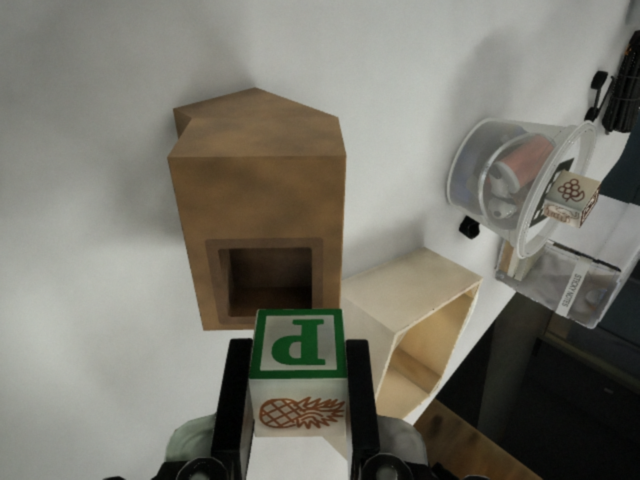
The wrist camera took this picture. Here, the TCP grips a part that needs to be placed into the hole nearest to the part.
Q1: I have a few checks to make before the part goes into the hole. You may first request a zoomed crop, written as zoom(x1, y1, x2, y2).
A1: zoom(200, 220, 450, 470)
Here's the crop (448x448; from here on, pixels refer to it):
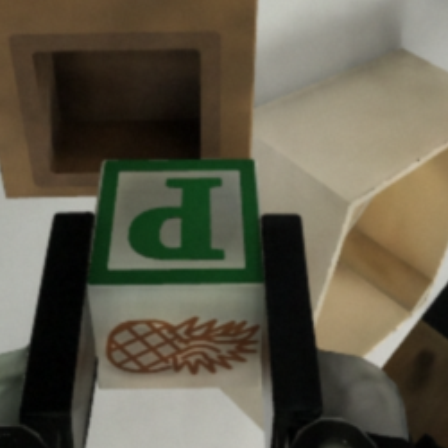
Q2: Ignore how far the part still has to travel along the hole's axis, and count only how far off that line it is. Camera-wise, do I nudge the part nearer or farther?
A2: nearer
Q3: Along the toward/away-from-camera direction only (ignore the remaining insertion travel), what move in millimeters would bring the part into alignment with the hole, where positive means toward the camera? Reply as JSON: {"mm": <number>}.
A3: {"mm": 10}
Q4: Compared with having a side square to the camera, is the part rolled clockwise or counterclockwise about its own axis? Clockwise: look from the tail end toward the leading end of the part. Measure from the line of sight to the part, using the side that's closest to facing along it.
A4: Counterclockwise
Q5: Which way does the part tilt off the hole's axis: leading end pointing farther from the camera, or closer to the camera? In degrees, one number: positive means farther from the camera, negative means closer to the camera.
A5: -1
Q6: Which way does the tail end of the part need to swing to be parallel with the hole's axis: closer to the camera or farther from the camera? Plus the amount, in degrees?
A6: 1° closer
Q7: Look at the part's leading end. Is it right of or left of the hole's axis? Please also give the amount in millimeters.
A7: 13 mm right
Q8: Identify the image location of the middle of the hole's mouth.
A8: (121, 114)
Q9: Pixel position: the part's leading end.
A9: (181, 210)
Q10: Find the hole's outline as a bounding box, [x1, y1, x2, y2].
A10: [31, 48, 201, 173]
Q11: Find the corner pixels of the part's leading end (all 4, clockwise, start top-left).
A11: (101, 157), (257, 156), (252, 258), (112, 259)
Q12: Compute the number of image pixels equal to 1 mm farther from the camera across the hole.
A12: 3.7
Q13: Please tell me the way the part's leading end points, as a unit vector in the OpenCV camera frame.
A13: [-0.02, -0.57, 0.82]
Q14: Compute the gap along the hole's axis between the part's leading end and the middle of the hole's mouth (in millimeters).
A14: 17
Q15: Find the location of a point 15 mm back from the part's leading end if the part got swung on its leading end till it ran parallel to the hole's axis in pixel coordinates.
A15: (181, 271)
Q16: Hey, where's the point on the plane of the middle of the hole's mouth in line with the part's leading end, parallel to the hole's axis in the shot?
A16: (181, 153)
